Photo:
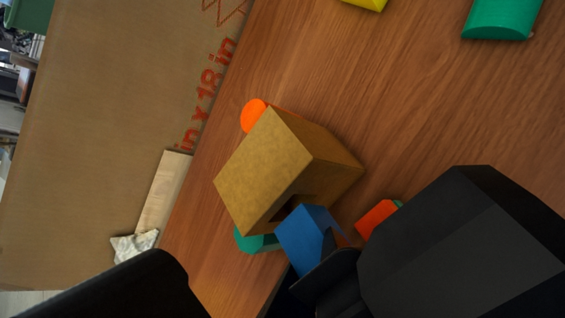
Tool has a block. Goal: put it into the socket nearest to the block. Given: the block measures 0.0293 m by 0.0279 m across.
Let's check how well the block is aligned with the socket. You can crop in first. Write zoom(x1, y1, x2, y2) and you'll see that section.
zoom(230, 160, 340, 270)
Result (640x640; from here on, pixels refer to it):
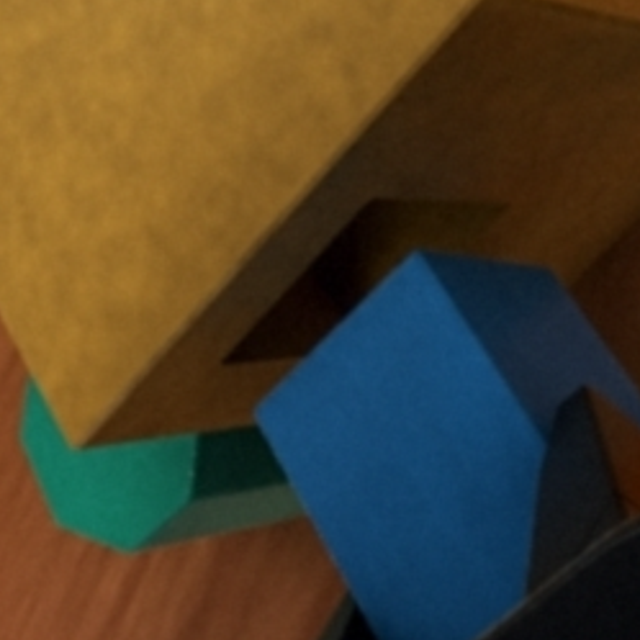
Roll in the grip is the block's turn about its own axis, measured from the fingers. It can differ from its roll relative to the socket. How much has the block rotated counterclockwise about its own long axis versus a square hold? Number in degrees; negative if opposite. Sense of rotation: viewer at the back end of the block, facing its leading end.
-1
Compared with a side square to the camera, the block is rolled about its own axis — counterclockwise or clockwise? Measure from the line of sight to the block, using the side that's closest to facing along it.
counterclockwise
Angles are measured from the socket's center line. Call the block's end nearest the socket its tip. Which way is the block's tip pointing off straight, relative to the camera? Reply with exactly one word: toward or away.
away
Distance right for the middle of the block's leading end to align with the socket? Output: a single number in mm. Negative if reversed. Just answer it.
0.2
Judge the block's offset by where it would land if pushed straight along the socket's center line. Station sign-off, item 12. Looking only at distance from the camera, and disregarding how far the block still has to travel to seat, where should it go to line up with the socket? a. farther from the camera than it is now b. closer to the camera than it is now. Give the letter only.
a
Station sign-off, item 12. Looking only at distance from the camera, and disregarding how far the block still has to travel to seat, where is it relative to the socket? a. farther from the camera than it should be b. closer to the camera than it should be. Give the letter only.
b
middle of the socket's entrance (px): (370,281)
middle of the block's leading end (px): (404,334)
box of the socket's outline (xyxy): [217, 198, 512, 365]
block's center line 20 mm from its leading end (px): (498,482)
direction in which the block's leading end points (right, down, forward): [-0.47, -0.68, 0.55]
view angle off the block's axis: 68 degrees
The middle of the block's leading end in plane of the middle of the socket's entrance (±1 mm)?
no
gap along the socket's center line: 8.6 mm
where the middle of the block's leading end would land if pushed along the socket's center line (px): (364,276)
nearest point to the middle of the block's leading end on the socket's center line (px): (409,339)
